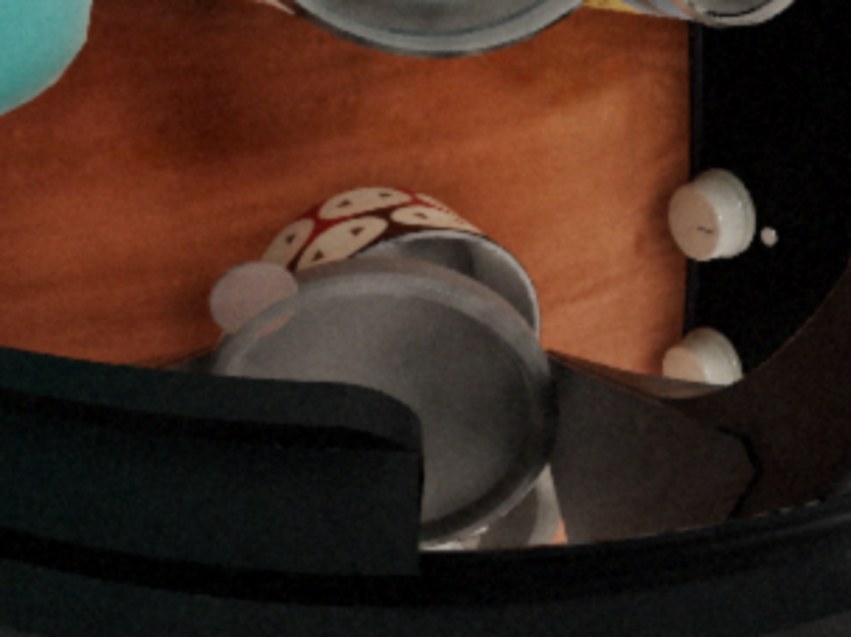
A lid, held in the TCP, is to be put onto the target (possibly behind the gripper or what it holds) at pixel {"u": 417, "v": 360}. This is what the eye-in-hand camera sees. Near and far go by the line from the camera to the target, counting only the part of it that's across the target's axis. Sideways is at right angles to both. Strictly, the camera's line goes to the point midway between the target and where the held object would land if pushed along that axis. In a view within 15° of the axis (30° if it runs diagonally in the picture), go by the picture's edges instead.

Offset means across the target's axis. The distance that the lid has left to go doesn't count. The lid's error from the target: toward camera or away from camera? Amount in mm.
Toward camera, 8.5 mm.
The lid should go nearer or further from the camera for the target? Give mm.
Further, 8.5 mm.
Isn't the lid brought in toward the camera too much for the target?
Yes
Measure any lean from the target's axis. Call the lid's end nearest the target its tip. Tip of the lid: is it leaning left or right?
Right.
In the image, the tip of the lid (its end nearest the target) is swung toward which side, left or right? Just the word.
right
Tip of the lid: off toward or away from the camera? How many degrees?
Away, 12°
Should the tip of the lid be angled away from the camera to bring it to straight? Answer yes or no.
no
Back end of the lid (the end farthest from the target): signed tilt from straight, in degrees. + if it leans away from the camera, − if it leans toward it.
-12°
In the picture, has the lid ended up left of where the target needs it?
Yes
